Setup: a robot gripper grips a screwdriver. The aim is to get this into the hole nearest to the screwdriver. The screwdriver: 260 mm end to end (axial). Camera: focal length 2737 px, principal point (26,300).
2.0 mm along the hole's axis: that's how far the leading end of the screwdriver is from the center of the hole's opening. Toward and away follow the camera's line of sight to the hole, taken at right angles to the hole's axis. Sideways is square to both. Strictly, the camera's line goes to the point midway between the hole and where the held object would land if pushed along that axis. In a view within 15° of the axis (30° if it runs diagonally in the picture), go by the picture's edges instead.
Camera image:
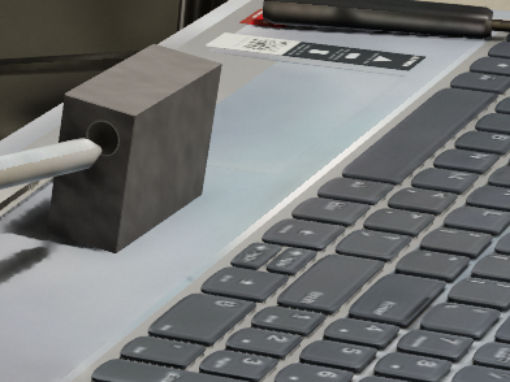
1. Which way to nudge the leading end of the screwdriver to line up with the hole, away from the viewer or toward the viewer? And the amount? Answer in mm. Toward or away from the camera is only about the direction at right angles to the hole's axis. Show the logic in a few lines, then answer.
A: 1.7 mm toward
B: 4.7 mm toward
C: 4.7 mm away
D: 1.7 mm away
Leading end at (98,150), hole at (102,138)
Gap along the axis ≈ 2.0 mm
Pushed straight in, it lands at (101,148)
Its miss has a component of 5.6 px away from the viewer
Scale that way ≈ 3.34 px/mm
Offset = 5.6 / 3.34 = 1.7 mm
Answer: A
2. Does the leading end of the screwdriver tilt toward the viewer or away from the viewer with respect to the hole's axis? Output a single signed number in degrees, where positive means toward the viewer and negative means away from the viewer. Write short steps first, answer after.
Leading end at (98,150)
30 mm back along its center line: (44,162)
If it were straight, that would be at (42,184)
The difference has a component of 12.1 px toward the viewer
At about 3.41 px/mm, that's 12.1 / 3.41 = 3.5 mm
Its tail end leans asin(3.5 / 30) = 7° that way, so its leading end points away from the viewer
Answer: -7
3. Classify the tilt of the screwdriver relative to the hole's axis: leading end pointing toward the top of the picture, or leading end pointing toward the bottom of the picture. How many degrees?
down, 8°
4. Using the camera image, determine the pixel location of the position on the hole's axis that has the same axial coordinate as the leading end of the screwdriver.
(99,140)
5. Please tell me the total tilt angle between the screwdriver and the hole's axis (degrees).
11°
